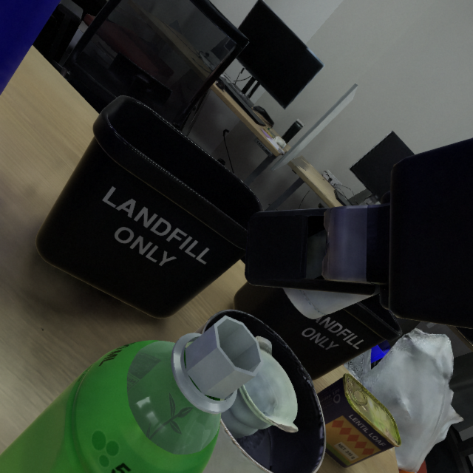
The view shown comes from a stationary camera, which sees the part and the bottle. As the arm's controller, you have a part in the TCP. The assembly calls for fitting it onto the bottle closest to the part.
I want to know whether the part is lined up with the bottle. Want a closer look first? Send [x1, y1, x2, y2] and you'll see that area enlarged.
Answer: [150, 180, 400, 430]
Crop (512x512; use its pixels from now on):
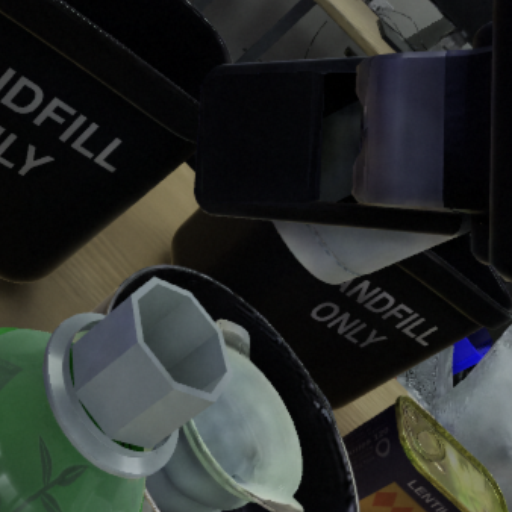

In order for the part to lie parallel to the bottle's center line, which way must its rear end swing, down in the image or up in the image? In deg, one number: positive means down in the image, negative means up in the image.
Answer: -13

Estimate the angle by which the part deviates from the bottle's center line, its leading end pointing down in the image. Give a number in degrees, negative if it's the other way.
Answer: -13
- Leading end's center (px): [299, 197]
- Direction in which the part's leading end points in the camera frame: [-0.77, 0.45, 0.45]
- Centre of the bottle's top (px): [182, 336]
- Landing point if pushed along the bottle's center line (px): [164, 308]
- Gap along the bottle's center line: 33.4 mm

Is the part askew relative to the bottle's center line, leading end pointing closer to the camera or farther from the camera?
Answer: Farther

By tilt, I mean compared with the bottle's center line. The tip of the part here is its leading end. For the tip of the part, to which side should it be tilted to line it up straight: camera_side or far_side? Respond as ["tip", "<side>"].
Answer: ["tip", "camera_side"]
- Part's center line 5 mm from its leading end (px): [326, 184]
